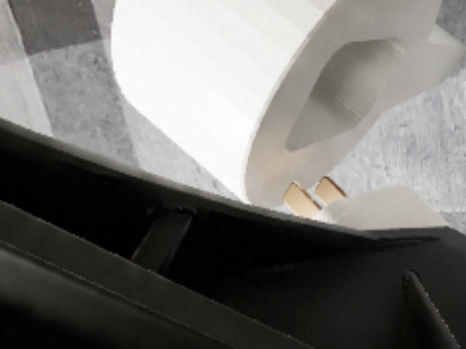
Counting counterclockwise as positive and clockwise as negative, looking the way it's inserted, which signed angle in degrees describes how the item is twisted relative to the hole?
-2°
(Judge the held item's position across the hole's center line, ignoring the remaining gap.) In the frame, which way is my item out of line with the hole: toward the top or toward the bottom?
bottom
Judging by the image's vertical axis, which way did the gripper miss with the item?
Down
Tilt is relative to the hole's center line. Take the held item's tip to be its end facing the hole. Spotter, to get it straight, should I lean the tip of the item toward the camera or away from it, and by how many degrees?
Toward the camera, 7°
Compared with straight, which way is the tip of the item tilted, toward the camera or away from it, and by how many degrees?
Away from the camera, 7°
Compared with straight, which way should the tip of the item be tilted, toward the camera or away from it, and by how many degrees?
Toward the camera, 7°
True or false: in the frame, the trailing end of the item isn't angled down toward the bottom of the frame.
False
